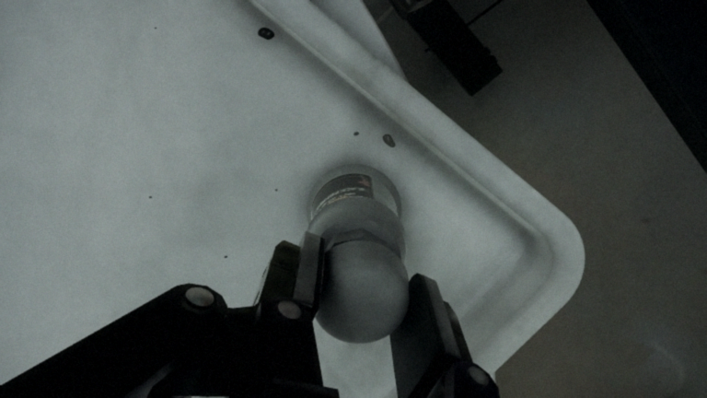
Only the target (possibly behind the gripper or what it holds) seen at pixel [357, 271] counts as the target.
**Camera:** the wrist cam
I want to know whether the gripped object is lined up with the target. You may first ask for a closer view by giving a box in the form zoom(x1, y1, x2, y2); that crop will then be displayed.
zoom(270, 210, 450, 390)
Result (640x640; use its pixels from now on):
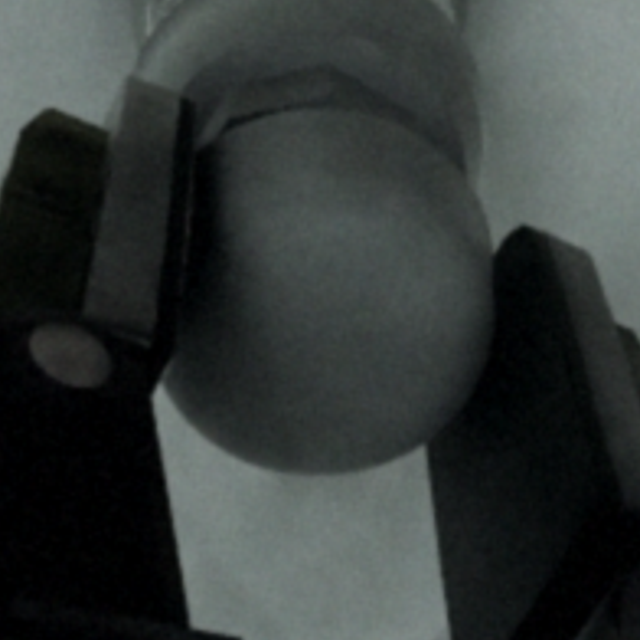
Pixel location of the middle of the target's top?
(309, 220)
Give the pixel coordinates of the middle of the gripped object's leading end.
(315, 270)
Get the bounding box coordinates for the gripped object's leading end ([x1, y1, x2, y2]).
[138, 108, 492, 419]
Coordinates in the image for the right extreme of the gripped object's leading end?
(492, 259)
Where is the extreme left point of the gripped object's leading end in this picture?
(138, 281)
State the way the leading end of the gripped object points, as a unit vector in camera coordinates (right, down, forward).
[-0.04, -0.35, 0.94]
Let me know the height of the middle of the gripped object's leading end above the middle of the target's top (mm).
9.5 mm
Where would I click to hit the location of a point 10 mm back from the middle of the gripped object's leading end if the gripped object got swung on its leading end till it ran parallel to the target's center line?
(318, 326)
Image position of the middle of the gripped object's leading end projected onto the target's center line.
(311, 267)
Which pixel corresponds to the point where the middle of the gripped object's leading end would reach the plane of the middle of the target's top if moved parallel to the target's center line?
(313, 222)
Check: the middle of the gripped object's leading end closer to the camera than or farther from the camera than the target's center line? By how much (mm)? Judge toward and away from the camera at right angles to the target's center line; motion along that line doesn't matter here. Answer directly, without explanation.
farther, 0.3 mm
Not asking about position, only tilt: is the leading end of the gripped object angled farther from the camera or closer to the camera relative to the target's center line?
closer
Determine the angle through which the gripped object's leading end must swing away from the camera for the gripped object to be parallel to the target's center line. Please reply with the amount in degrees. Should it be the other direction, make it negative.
4.1
